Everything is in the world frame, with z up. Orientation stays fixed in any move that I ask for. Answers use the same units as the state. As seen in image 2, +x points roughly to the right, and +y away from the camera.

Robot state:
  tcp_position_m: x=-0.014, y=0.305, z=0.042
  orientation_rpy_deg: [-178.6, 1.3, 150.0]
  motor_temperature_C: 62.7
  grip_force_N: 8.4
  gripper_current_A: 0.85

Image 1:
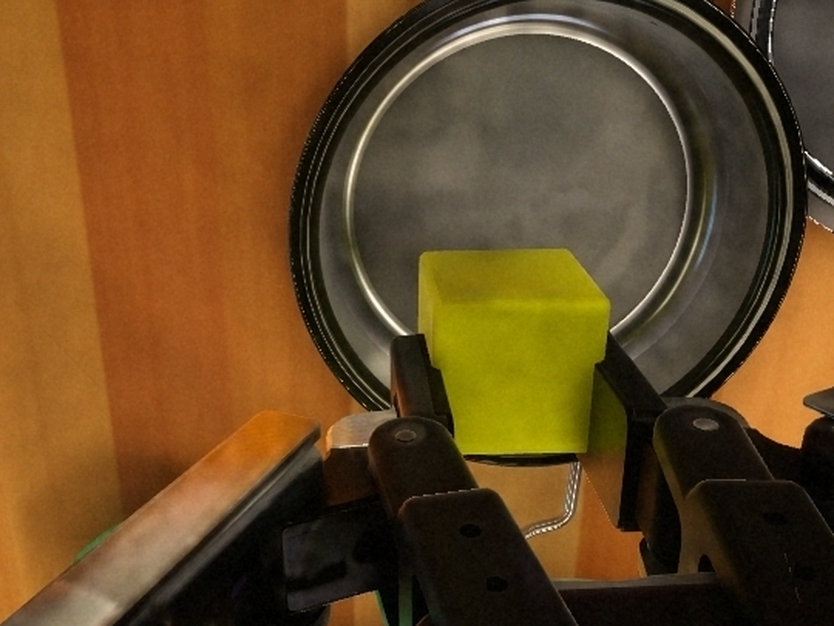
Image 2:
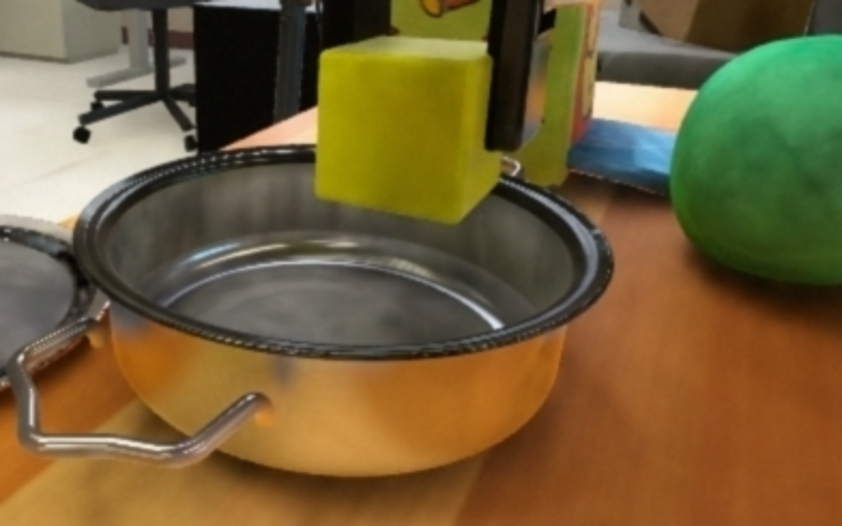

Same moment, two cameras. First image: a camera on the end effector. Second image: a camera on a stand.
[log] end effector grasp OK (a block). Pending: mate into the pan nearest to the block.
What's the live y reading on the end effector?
0.305 m

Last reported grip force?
8.4 N

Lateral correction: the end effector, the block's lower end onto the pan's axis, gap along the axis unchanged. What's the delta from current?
x=-0.016, y=-0.007, z=0.000
